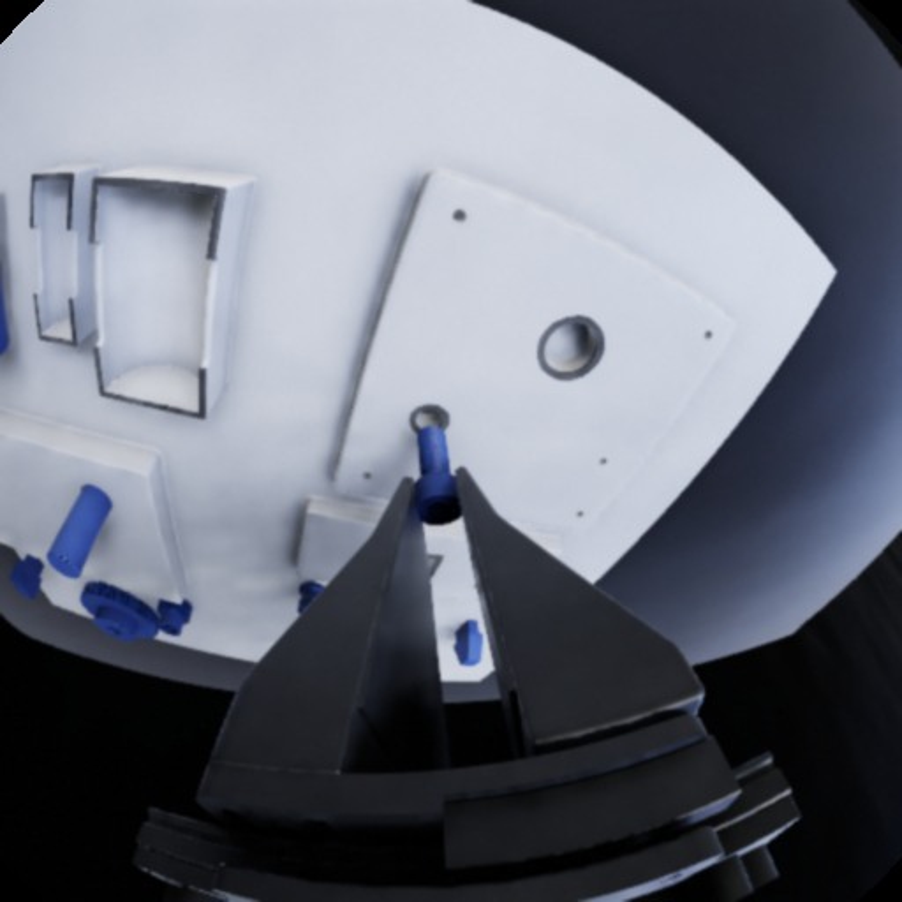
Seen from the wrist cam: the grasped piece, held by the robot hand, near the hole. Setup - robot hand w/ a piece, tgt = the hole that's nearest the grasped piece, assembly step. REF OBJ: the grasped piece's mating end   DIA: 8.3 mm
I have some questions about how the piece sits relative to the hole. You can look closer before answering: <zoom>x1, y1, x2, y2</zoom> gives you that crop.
<zoom>290, 370, 470, 550</zoom>
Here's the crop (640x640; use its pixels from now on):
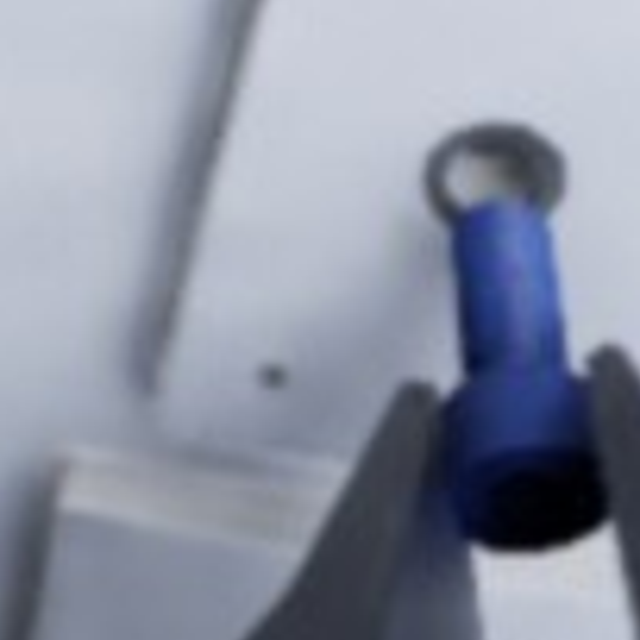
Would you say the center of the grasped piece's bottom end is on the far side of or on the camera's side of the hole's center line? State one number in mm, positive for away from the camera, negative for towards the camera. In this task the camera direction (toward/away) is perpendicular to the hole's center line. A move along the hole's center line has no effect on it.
-0.4
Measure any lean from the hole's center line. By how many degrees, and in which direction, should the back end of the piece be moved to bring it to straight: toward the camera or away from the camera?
4°, toward the camera
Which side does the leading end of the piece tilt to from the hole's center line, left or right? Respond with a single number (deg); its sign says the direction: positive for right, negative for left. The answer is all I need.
0
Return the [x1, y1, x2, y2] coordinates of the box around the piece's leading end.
[451, 197, 550, 271]
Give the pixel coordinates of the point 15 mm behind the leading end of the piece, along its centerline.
[515, 367]
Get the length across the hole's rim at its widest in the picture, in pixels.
100
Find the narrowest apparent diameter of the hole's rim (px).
80
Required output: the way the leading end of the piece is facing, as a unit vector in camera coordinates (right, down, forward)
[-0.11, -0.70, 0.71]
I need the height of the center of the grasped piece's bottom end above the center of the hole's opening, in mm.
8.1
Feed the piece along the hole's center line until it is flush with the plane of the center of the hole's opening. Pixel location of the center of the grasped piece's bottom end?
[495, 177]
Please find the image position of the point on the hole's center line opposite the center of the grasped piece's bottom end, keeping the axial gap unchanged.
[501, 238]
